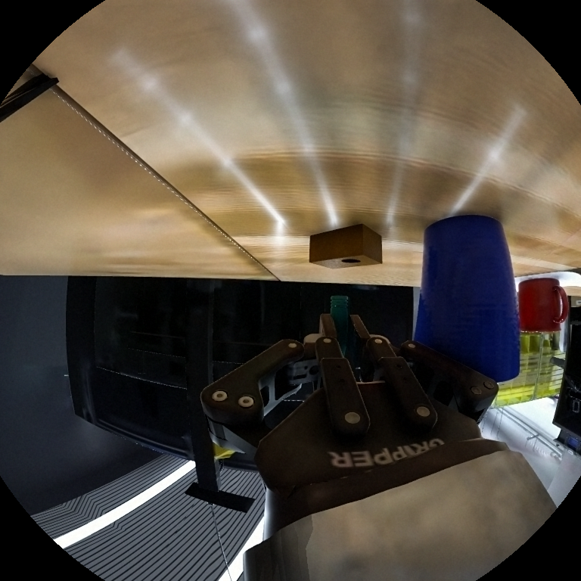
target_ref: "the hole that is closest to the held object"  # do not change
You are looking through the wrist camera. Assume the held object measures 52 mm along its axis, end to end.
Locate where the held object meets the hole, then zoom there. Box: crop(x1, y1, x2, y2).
crop(270, 250, 390, 370)
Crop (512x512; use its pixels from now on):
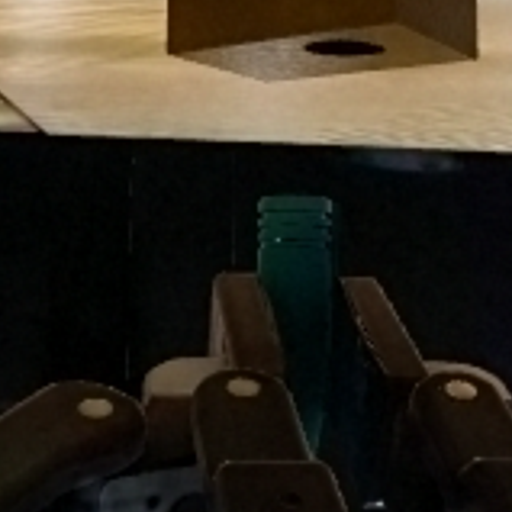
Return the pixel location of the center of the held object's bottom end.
[299, 199]
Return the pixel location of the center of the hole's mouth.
[345, 48]
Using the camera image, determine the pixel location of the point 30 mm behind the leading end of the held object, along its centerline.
[292, 379]
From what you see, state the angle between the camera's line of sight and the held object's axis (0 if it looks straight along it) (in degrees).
83 degrees
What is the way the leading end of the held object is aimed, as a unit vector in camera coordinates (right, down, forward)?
[0.05, -0.99, 0.15]
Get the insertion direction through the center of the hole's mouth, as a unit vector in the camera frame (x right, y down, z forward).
[0.05, -0.99, 0.09]
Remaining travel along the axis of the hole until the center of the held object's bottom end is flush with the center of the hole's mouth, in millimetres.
25.8 mm
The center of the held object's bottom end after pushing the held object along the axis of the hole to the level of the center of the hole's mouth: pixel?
[302, 48]
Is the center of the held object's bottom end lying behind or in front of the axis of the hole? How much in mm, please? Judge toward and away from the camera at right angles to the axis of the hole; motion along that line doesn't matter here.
Unclear from this view: probably between 3.0 mm in front and 8.0 mm behind. A closer look or another angle would help.
